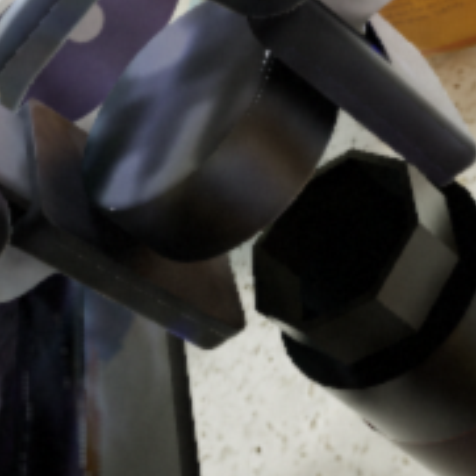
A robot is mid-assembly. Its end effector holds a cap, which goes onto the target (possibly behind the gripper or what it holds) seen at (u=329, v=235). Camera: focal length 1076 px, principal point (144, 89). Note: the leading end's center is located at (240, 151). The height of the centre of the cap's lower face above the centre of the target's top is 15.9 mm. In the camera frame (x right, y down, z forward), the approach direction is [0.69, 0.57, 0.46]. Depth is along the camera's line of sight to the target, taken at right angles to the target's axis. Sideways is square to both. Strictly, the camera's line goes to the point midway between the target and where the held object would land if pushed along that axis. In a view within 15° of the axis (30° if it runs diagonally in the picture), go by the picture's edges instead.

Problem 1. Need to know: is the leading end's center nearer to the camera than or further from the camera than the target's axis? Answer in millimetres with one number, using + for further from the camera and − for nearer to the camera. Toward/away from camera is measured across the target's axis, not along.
4.2
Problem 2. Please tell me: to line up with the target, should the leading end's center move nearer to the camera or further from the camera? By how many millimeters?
4.2 mm nearer
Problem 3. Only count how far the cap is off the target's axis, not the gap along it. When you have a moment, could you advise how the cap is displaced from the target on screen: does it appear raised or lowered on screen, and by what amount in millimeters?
Raised, 0.9 mm
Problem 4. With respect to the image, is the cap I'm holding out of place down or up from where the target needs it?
up
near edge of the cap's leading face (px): (299, 200)
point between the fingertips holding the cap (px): (323, 211)
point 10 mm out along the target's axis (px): (280, 194)
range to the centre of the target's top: 14.1 cm
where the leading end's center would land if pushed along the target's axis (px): (318, 217)
